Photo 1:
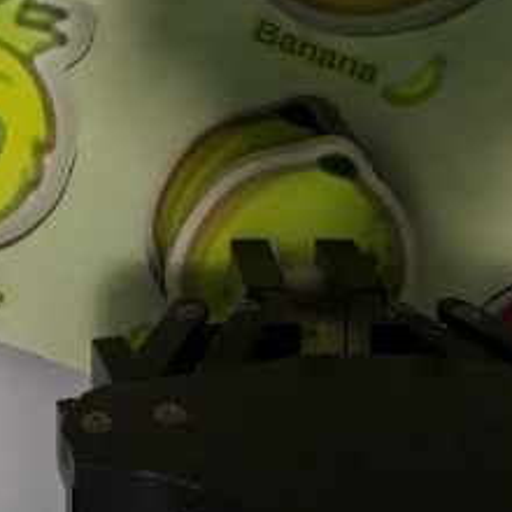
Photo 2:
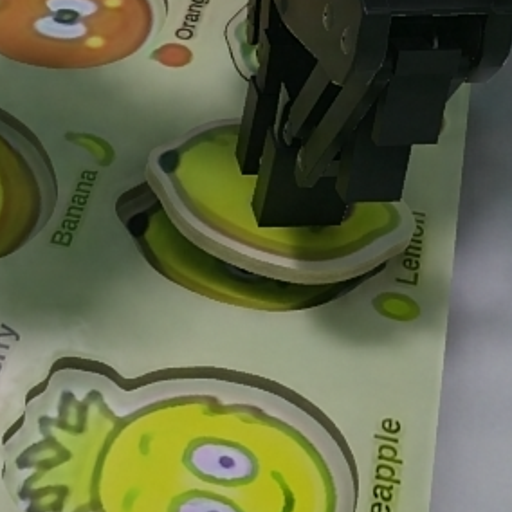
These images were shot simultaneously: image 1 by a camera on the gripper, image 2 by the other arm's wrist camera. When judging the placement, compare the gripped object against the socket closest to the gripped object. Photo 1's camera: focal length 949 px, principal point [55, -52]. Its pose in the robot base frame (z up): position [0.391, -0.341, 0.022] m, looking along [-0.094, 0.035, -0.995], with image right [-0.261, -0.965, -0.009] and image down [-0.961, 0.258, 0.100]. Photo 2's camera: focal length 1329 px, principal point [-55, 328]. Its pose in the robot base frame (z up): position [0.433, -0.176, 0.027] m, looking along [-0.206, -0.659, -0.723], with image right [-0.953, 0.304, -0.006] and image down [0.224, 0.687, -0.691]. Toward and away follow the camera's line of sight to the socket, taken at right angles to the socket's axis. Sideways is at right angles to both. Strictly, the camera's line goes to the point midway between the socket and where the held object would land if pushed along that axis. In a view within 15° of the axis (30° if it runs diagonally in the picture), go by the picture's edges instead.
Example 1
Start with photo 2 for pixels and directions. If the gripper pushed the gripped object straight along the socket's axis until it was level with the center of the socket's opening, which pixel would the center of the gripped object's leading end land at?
[273, 217]

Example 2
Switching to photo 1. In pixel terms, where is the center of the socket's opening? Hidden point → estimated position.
[269, 231]

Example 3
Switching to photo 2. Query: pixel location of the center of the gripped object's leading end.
[276, 202]

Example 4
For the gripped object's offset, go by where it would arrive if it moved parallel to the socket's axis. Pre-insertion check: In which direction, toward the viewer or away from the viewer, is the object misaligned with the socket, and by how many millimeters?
Away from the viewer, 5 mm

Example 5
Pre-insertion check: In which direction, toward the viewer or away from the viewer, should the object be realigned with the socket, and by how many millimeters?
Toward the viewer, 5 mm

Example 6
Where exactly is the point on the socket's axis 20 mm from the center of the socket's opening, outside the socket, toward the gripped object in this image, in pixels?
[266, 154]

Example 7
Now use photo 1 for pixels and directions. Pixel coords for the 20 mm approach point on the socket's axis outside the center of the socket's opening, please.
[292, 274]

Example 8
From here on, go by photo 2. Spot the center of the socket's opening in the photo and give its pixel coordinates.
[251, 226]

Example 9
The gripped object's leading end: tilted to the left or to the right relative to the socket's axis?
Left

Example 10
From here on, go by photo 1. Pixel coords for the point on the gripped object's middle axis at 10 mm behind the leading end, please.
[298, 292]

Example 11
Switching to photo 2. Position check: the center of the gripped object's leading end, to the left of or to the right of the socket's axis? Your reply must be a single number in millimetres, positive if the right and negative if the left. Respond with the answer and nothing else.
4

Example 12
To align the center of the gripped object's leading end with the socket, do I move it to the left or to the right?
Left

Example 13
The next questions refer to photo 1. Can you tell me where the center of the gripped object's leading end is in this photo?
[287, 265]

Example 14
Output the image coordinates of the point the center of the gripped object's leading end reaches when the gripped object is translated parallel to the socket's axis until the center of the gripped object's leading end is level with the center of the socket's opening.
[282, 256]
